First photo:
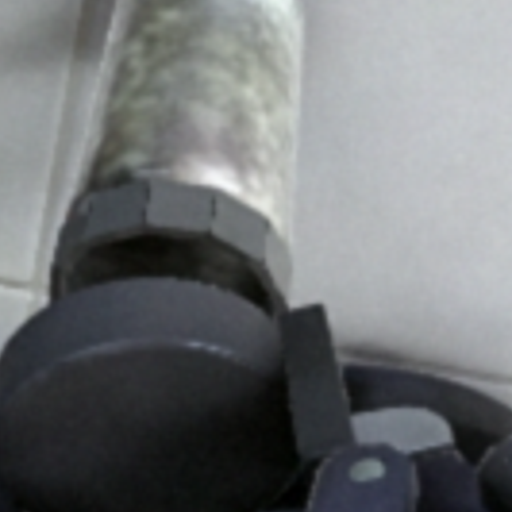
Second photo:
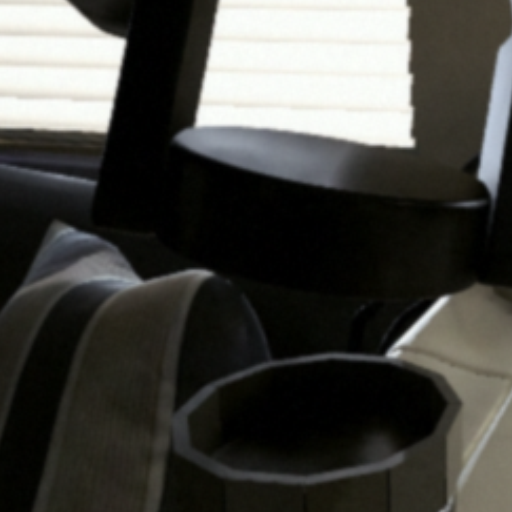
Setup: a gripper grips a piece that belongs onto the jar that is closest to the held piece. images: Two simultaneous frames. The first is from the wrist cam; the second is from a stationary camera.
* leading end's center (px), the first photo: [144, 389]
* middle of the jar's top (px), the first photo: [165, 311]
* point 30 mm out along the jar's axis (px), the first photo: [142, 464]
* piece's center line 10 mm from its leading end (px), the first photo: [148, 440]
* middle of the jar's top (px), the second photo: [320, 408]
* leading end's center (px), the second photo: [323, 249]
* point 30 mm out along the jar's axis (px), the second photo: [311, 202]
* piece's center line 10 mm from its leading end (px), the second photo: [335, 181]
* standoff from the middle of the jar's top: 21.3 mm
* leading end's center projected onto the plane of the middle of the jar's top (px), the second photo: [328, 386]
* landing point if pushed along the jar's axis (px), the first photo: [161, 283]

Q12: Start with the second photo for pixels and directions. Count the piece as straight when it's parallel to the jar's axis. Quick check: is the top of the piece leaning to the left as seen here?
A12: No.

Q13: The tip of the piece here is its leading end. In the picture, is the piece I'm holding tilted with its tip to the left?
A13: Yes

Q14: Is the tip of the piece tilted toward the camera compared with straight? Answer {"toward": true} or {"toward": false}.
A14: {"toward": true}

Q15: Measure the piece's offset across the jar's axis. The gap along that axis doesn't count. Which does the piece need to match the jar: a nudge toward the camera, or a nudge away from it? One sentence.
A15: It needs a nudge toward the camera.

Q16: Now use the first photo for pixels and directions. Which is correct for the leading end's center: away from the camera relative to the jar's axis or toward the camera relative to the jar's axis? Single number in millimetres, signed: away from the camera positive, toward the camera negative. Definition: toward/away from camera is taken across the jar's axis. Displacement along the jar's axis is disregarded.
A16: -6.7
